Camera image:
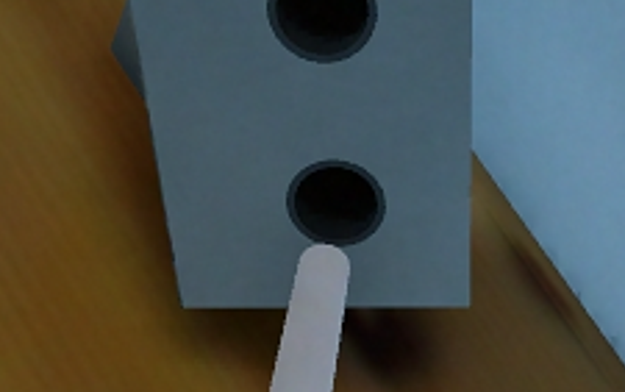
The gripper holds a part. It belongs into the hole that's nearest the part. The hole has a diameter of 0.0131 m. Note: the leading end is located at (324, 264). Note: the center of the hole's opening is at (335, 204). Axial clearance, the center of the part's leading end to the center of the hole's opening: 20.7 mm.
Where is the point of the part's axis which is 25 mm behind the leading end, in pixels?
(305, 365)

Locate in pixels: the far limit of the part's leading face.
(320, 286)

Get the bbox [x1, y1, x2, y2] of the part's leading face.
[299, 242, 349, 286]

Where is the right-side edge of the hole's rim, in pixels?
(377, 211)

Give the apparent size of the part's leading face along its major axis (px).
51 px

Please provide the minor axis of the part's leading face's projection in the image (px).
44 px

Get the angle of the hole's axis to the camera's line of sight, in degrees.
30°

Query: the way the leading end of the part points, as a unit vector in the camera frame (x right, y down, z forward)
[0.05, -0.53, 0.85]

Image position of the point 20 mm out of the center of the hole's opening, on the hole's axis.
(323, 274)

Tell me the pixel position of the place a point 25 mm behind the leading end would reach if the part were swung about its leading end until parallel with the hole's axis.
(305, 375)

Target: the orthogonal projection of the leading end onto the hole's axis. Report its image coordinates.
(323, 277)

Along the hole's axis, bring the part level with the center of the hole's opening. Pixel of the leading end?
(336, 192)

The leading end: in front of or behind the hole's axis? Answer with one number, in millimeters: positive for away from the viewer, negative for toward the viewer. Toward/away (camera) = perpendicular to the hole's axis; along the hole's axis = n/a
-2.1

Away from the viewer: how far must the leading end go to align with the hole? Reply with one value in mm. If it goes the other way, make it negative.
2.1

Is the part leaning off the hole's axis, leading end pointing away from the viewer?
yes

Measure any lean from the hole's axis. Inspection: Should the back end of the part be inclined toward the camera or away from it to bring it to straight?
The back end should be inclined 4° away from the camera.
